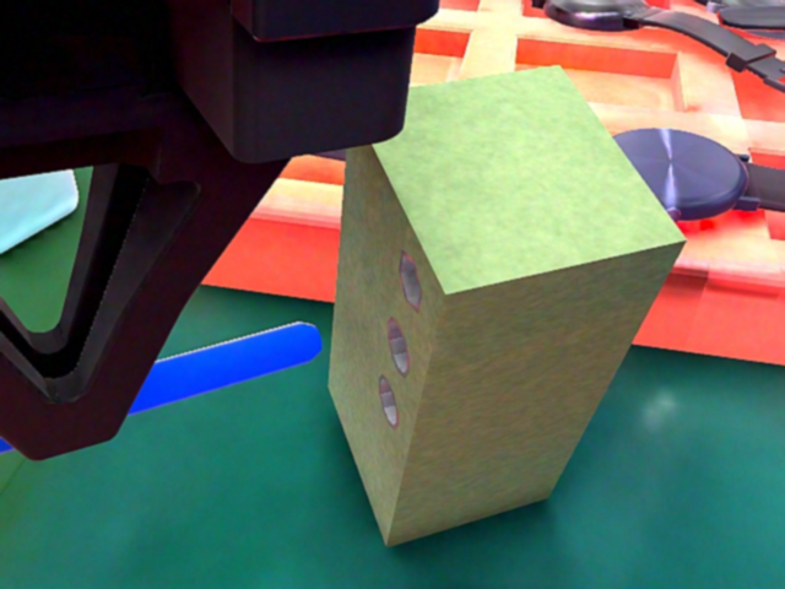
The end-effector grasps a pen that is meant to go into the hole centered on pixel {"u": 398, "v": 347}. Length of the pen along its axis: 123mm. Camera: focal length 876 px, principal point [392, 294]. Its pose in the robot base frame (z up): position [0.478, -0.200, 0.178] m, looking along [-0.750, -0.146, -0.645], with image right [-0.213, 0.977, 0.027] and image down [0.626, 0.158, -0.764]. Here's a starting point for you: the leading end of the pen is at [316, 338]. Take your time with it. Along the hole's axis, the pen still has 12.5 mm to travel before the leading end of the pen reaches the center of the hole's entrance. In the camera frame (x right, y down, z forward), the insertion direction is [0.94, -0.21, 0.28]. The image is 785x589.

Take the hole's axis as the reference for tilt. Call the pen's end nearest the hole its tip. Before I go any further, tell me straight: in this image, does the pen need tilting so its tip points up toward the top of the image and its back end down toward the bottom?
No

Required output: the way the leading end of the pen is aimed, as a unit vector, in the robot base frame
[-0.65, 0.75, -0.07]

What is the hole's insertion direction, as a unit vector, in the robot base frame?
[-0.54, 0.84, 0.00]

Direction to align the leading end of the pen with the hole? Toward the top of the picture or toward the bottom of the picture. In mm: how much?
5 mm down

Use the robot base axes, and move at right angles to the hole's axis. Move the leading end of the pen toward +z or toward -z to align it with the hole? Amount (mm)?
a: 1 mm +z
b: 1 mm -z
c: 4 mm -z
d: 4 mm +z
d

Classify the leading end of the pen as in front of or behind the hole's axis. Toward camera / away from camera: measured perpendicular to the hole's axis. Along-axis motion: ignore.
Behind

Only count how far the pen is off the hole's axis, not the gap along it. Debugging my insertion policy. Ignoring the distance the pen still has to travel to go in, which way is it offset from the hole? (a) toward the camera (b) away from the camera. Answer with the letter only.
b

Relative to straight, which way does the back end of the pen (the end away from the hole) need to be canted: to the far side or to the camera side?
Far side
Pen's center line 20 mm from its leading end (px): [215, 367]
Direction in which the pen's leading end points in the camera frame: [0.87, -0.24, 0.42]
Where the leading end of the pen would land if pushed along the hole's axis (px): [377, 324]
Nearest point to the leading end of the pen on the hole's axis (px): [332, 363]
